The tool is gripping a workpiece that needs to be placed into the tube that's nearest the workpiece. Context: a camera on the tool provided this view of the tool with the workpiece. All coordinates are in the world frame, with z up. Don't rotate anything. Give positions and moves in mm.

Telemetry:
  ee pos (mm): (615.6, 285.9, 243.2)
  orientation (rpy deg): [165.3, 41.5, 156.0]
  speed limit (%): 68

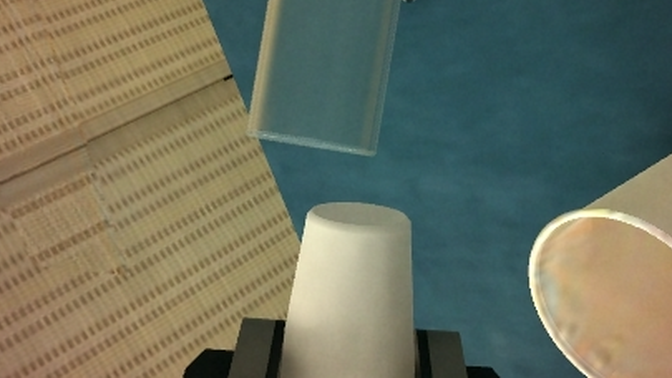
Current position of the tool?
(615.6, 285.9, 243.2)
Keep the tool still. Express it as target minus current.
(0.0, 0.0, 0.0)
